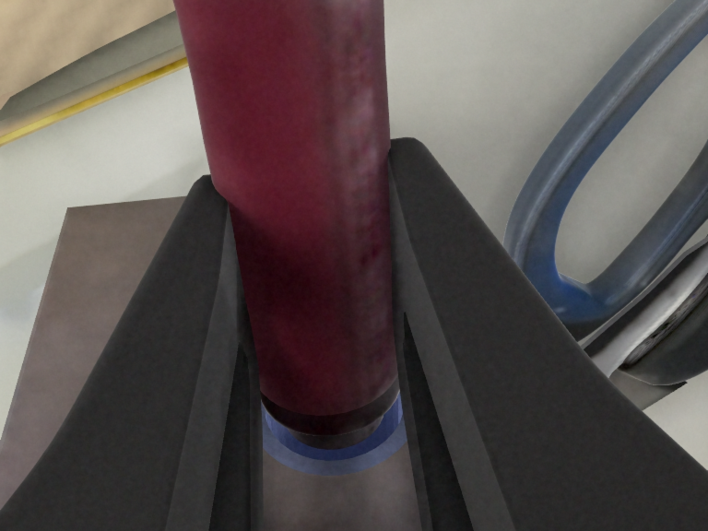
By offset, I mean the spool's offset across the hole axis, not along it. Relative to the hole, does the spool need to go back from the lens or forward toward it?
Back from the lens, 5.4 mm.

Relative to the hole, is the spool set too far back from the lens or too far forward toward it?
Too far forward toward the lens, 5.4 mm.

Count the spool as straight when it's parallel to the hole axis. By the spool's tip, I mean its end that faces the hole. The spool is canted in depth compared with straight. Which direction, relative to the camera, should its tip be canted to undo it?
Away from the camera
